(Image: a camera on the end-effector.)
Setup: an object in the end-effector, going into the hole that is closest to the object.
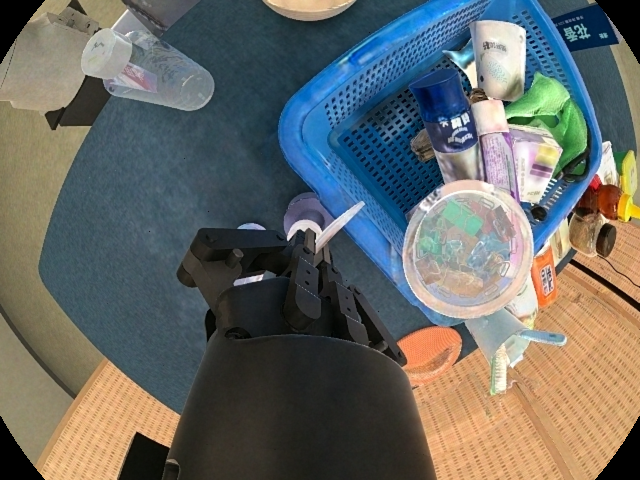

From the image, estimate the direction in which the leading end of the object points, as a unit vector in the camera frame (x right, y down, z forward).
[0.03, -0.41, 0.91]
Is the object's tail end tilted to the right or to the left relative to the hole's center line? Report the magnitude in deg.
Hard to tell from this view: somewhere between 9 degrees left and 19 degrees right. I'd look again from closer, or from another side.
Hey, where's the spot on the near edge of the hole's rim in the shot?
[310, 208]
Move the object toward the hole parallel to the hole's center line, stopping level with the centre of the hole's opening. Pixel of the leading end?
[306, 224]
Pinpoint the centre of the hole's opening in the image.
[309, 224]
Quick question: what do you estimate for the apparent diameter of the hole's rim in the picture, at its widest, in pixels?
31
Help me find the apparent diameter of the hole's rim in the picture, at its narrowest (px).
30
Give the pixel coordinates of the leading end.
[305, 234]
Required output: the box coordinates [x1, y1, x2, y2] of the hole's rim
[294, 208, 325, 238]
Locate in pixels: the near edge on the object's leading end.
[306, 219]
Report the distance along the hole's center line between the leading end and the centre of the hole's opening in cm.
Unclear at this size: roughly 2.4 to 5.1 cm. A closer look would help.
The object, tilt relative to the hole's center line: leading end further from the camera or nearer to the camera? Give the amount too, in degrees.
Unclear from this view: probably between 12 degrees nearer and 16 degrees further. I'd look again from closer, or from another side.
